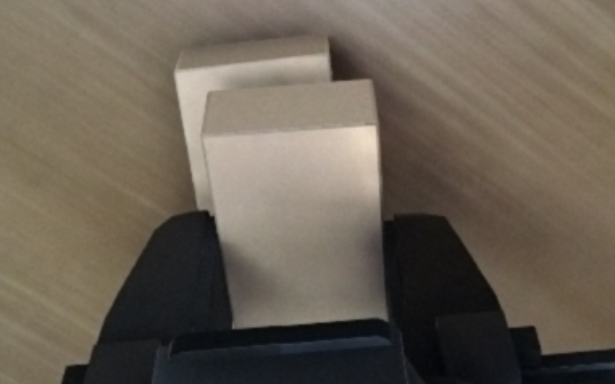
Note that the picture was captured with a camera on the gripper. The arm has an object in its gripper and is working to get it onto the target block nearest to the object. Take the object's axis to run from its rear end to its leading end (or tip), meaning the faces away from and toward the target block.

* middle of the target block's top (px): [272, 202]
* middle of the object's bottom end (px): [304, 216]
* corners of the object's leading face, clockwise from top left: [206, 90], [372, 77], [387, 322], [247, 333]
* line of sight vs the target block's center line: 26°
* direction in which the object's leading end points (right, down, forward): [-0.07, -0.55, 0.83]
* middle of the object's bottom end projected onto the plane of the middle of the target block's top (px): [304, 202]
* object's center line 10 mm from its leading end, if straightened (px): [305, 241]
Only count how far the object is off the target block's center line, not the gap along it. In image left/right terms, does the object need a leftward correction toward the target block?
Yes
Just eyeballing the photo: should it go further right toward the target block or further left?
It should go further left.
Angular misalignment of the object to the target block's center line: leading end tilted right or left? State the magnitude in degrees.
0°
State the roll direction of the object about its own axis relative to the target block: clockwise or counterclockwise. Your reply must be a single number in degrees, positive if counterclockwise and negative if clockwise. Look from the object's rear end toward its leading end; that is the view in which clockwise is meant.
-1
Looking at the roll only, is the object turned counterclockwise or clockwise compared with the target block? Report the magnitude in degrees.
clockwise, 1°
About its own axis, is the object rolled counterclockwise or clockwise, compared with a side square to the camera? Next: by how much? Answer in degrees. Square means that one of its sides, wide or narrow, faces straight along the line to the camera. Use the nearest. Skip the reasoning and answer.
counterclockwise, 5°
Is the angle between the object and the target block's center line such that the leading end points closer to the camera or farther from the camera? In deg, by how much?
closer, 10°
